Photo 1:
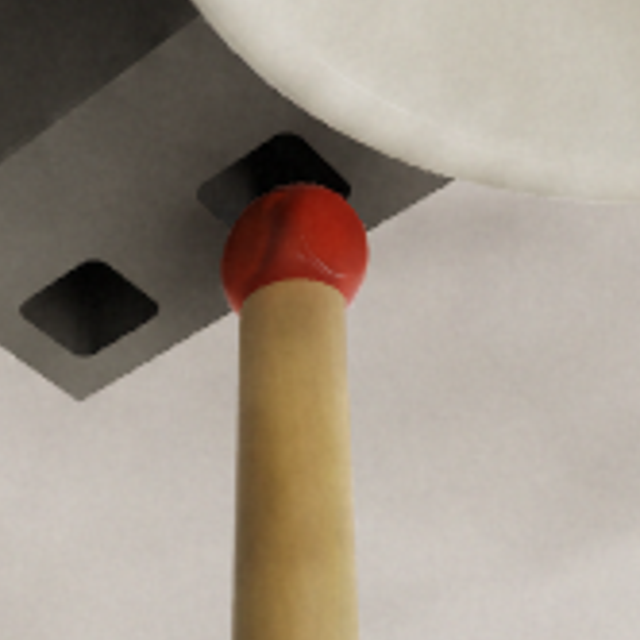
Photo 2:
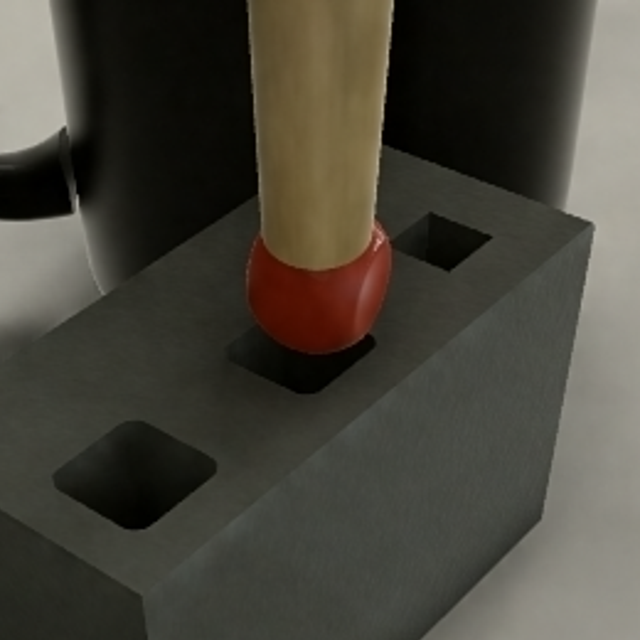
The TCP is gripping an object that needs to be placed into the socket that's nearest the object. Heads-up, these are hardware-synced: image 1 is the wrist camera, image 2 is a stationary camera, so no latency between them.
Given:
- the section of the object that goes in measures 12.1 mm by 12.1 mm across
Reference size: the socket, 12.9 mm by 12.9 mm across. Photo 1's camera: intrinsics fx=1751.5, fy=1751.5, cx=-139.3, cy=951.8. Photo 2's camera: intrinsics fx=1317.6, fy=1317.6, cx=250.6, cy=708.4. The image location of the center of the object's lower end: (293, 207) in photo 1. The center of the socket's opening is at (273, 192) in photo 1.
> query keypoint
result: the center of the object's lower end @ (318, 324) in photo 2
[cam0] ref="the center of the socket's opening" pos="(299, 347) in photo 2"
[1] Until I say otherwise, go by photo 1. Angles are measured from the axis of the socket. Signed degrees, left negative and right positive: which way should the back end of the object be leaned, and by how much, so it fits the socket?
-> +3°
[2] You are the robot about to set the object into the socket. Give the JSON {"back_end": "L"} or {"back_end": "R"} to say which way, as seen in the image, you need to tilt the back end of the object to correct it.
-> {"back_end": "R"}
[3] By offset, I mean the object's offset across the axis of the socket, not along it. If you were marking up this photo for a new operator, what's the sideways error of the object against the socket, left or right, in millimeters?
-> Right, 2.0 mm
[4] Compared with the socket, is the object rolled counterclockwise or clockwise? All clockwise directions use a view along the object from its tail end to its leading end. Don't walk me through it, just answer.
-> counterclockwise
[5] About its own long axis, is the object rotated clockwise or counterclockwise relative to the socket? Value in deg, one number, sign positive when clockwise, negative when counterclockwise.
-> -14
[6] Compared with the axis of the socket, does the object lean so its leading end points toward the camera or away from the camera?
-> toward
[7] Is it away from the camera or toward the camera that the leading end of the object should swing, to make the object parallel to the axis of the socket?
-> away
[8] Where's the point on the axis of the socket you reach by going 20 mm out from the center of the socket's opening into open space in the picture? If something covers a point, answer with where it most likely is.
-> (281, 342)
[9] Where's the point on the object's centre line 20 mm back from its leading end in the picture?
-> (294, 377)
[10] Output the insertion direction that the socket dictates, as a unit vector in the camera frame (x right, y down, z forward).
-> [0.04, -0.93, 0.35]
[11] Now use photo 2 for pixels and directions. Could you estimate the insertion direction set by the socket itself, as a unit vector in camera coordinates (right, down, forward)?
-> [0.03, 0.63, 0.77]
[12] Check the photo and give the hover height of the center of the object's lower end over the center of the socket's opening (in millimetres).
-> 2.4
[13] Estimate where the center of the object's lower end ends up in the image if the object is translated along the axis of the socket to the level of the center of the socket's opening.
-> (318, 343)
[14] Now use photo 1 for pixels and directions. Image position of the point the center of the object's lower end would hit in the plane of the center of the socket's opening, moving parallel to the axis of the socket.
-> (292, 190)
